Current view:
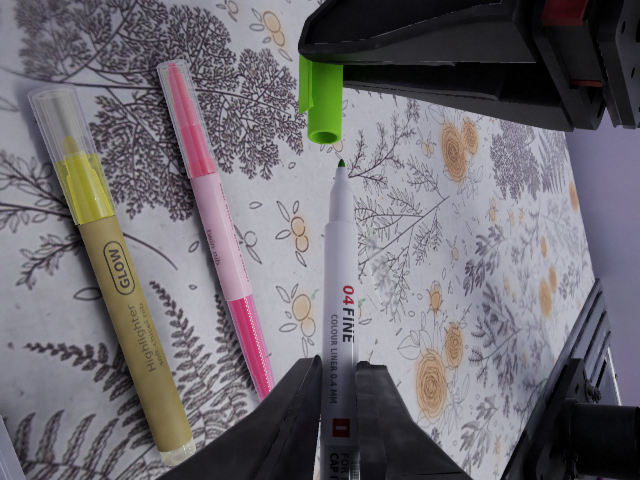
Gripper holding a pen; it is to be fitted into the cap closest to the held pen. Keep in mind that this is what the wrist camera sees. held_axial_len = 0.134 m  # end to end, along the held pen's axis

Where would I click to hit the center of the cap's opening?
(324, 137)
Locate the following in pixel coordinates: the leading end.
(341, 159)
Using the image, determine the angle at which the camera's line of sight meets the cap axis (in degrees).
65.7
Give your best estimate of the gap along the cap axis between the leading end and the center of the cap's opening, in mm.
7.4
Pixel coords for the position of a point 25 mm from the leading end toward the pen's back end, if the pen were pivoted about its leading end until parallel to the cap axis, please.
(340, 234)
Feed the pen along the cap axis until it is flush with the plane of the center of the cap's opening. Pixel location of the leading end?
(342, 137)
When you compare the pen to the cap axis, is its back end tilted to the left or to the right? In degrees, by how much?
0.3° right
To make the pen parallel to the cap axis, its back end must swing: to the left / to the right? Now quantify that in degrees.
0.3° left
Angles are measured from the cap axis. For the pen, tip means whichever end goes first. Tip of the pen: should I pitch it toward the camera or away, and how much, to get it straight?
Toward, 7.3°
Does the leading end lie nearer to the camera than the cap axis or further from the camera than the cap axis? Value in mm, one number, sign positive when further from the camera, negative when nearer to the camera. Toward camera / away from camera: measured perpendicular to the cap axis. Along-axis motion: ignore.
0.2
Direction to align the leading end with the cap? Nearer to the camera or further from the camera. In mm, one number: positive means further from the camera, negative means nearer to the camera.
-0.2
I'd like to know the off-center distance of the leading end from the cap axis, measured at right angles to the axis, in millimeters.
5.8
